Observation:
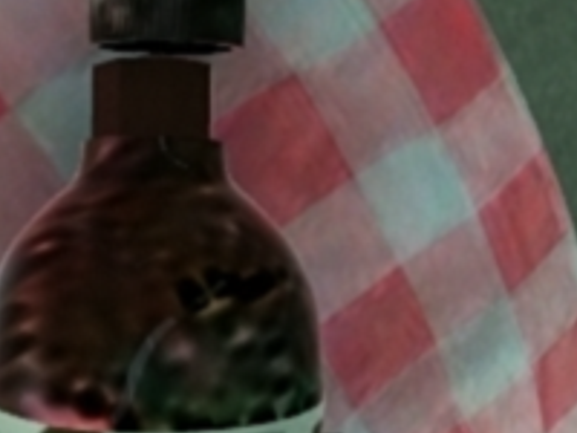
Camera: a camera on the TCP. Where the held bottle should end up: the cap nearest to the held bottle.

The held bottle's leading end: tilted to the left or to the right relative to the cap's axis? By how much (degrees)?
left, 1°
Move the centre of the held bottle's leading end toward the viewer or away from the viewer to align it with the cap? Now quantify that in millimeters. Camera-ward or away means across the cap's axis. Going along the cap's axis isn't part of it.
Can't tell exactly from this view: probably between 22.0 mm toward and 1.0 mm away. I'd look again from closer, or from another side.
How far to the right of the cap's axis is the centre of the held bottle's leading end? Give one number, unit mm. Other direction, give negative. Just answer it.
-2.2
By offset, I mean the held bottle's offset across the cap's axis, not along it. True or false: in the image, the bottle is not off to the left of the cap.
False
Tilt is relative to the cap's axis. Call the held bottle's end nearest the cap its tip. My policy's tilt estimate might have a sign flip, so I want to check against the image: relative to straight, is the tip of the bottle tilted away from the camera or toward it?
The tip is tilted away from the camera.
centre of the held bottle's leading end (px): (153, 68)
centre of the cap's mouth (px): (166, 47)
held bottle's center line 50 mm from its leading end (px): (151, 334)
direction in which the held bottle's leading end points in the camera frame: [0.01, -0.99, -0.10]
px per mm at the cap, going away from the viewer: 0.5
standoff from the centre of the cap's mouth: 3.6 mm
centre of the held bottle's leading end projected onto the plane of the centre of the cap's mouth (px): (154, 49)
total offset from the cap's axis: 5.0 mm
